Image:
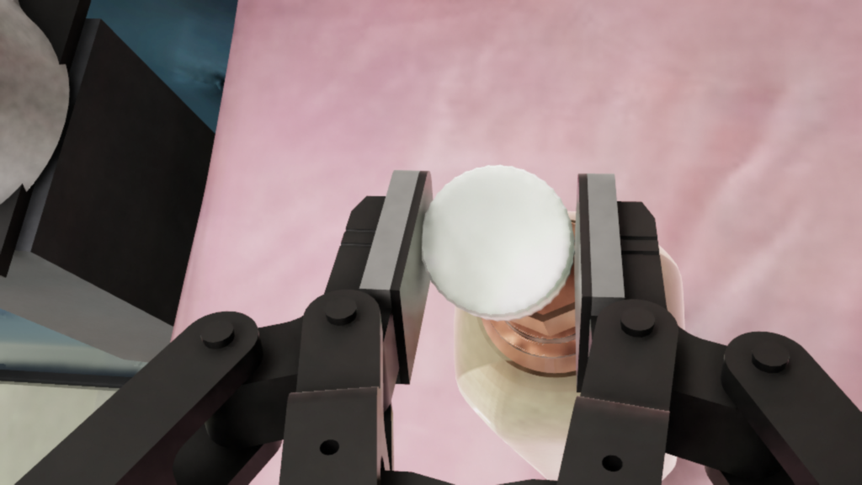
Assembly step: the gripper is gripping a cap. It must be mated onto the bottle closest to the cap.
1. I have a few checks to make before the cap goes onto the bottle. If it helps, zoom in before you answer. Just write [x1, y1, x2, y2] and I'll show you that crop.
[360, 140, 630, 410]
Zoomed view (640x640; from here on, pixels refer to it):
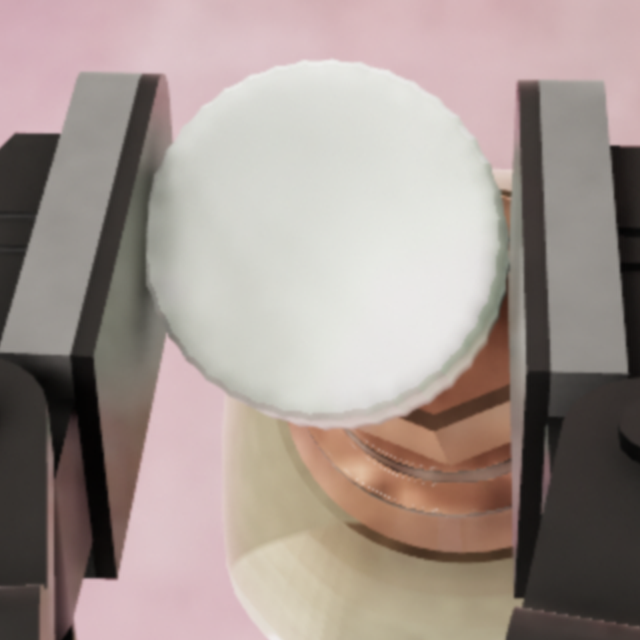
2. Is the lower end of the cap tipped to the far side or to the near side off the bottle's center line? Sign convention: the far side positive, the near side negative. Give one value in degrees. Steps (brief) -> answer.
If it were straight, the cap would be seen about 21° from end-on
It's seen about 7° from end-on
Its back end leans 21 - 7 = 14° to the near side, so its lower end points to the far side
Answer: 14
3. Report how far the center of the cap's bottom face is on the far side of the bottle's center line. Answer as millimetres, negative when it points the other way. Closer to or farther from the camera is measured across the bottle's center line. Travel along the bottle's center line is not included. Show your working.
Lower end at [336, 258], bottle at [435, 299]
Gap along the axis ≈ 10.9 mm
Pushed straight on, it lands at [355, 298]
Its miss has a component of 31.7 px to the far side
Scale that way ≈ 10.74 px/mm
Offset = 31.7 / 10.74 = 3.0 mm
Answer: 3.0
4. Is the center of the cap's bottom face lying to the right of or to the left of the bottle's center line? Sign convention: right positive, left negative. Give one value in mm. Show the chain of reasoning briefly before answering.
Lower end at [336, 258], bottle at [435, 299]
Gap along the axis ≈ 10.9 mm
Pushed straight on, it lands at [355, 298]
Its miss has a component of 73.0 px left
Scale that way ≈ 11.44 px/mm
Offset = 73.0 / 11.44 = 6.4 mm
Answer: -6.4
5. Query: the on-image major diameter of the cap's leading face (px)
345 px
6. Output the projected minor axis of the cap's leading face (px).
338 px
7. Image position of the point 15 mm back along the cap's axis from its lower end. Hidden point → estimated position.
[321, 238]
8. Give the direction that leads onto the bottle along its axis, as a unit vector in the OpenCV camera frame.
[0.23, 0.33, 0.92]
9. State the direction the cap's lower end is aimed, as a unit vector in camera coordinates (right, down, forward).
[0.15, 0.11, 0.98]
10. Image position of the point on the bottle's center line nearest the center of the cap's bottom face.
[420, 259]
